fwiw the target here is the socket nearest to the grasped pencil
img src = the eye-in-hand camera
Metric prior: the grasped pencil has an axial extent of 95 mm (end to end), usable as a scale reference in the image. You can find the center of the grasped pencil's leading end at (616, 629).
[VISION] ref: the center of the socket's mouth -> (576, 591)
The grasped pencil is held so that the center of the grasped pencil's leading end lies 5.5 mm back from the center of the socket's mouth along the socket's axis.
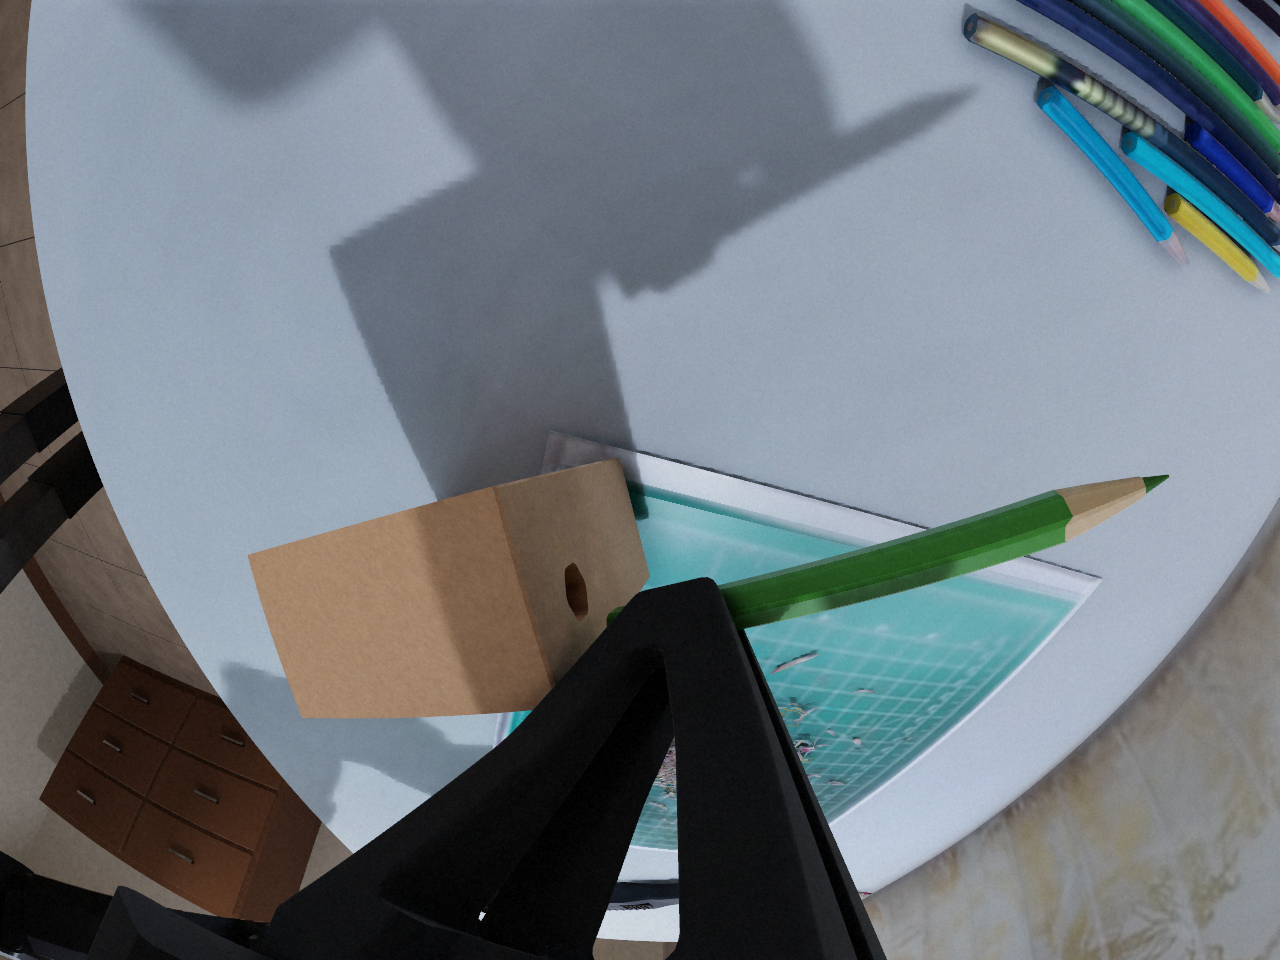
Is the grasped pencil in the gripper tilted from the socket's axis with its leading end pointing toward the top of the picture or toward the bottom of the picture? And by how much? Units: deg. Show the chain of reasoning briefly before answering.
Leading end at (616, 629)
50 mm back along its center line: (902, 564)
If it were straight, that would be at (897, 568)
The difference has a component of 5.7 px toward the top of the picture
At about 6.27 px/mm, that's 5.7 / 6.27 = 0.9 mm
Its rear end leans asin(0.9 / 50) = 1° that way, so its leading end points toward the bottom of the picture
Answer: Down, 1 degree
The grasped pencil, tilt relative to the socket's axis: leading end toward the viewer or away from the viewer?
Away
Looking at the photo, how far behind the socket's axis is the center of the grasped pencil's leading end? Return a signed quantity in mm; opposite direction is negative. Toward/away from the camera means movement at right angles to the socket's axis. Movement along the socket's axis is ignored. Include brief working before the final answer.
Leading end at (616, 629), socket at (576, 591)
Gap along the axis ≈ 5.5 mm
Pushed straight in, it lands at (588, 634)
Its miss has a component of 3.4 px away from the viewer
Scale that way ≈ 1.97 px/mm
Offset = 3.4 / 1.97 = 1.7 mm
Answer: 1.7
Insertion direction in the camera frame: [-0.95, 0.23, 0.21]
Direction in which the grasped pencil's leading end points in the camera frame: [-0.85, 0.28, 0.44]
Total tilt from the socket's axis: 14 degrees
